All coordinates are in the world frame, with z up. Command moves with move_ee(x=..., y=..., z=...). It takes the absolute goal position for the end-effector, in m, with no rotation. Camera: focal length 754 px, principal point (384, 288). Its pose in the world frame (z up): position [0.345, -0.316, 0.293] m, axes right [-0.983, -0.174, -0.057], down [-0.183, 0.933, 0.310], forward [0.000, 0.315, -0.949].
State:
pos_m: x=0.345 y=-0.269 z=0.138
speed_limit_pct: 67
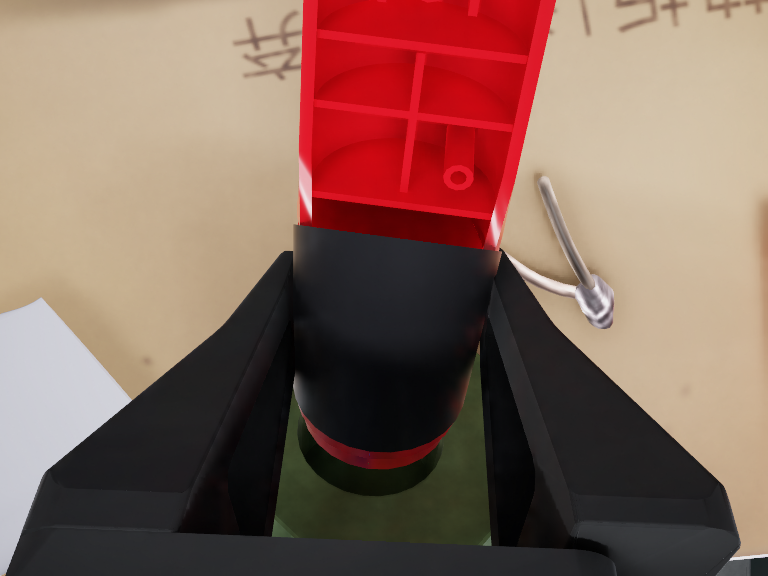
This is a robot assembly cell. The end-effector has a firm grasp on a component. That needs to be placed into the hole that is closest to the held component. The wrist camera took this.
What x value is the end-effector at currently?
0.345 m

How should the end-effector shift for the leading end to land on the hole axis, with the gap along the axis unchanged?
move_ee(x=0.346, y=-0.275, z=0.126)

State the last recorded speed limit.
67%
